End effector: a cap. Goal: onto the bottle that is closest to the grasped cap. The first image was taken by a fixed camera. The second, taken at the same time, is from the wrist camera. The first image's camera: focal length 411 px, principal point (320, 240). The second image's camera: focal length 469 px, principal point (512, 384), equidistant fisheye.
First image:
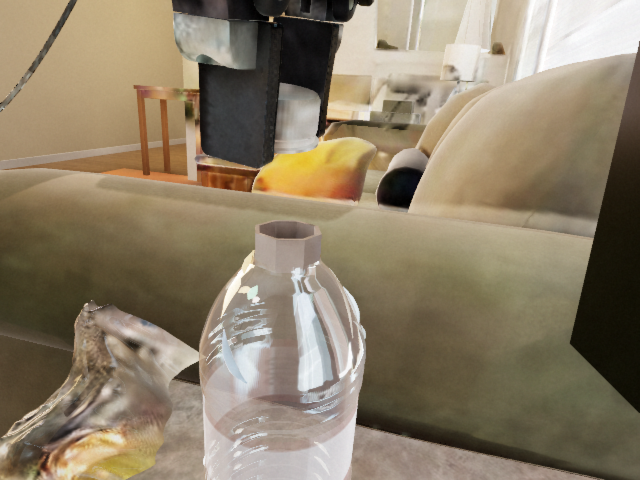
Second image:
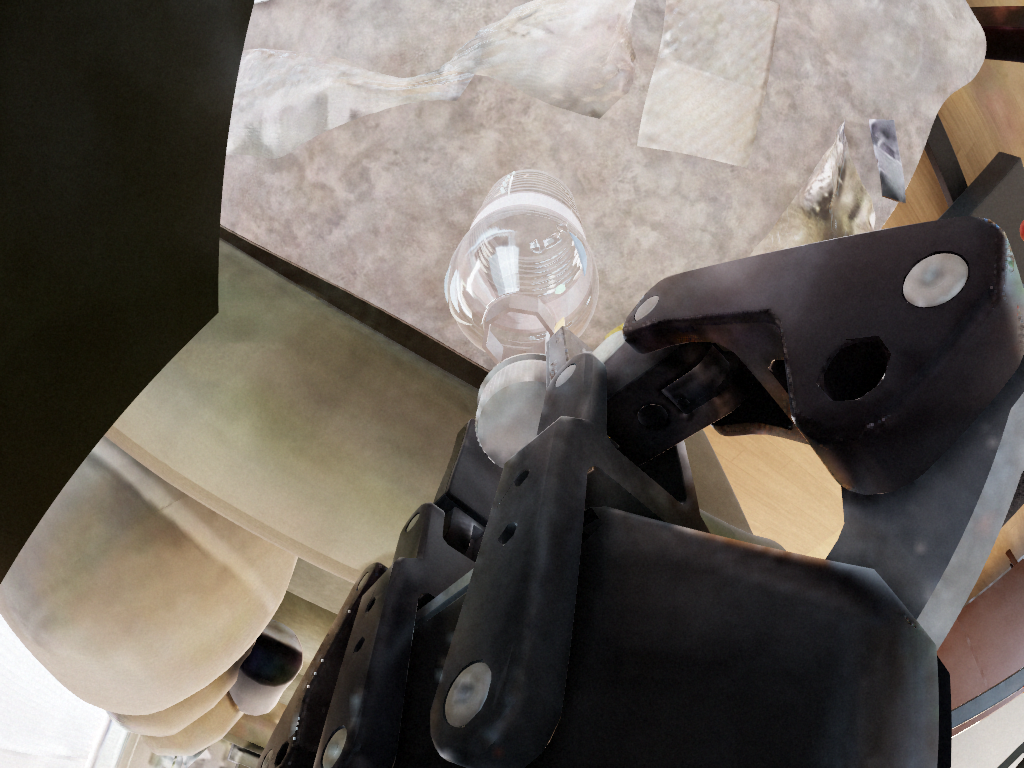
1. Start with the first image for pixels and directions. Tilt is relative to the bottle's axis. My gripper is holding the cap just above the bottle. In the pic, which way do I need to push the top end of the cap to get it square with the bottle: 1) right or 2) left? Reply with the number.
2
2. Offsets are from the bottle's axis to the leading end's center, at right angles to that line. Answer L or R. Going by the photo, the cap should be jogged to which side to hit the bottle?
R
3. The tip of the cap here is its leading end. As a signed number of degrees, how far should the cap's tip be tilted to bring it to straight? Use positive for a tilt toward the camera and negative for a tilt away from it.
+11°
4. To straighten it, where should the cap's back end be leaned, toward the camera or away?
It should be leaned away from the camera.
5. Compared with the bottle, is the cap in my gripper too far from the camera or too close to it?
It's too far from the camera.
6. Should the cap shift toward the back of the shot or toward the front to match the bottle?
Toward the front
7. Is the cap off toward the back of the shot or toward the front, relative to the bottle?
Toward the back
